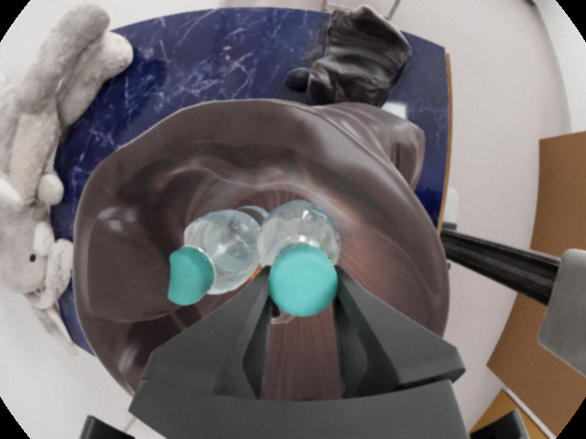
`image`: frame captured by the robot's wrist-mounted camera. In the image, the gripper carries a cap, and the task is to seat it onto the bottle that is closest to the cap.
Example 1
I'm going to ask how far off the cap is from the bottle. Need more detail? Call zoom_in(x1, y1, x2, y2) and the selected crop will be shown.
zoom_in(250, 190, 360, 300)
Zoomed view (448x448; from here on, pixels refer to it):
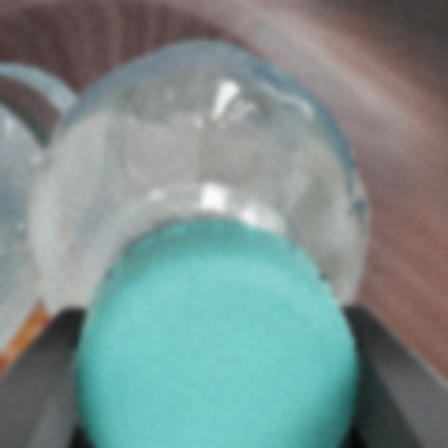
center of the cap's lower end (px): (213,345)
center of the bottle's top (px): (195,299)
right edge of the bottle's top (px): (314,298)
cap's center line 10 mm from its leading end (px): (215,373)
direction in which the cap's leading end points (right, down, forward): [0.01, -0.08, 1.00]
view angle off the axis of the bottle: 16°
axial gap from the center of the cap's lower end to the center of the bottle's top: 1.5 cm
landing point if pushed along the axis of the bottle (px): (212,310)
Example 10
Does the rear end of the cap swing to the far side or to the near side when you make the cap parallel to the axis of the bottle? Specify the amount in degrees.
1° to the far side
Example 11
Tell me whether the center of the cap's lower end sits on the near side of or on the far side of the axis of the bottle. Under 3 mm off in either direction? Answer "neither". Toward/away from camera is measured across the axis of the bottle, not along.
neither
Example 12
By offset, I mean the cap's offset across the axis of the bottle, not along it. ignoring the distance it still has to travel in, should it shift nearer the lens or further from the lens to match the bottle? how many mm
nearer the lens, 2 mm
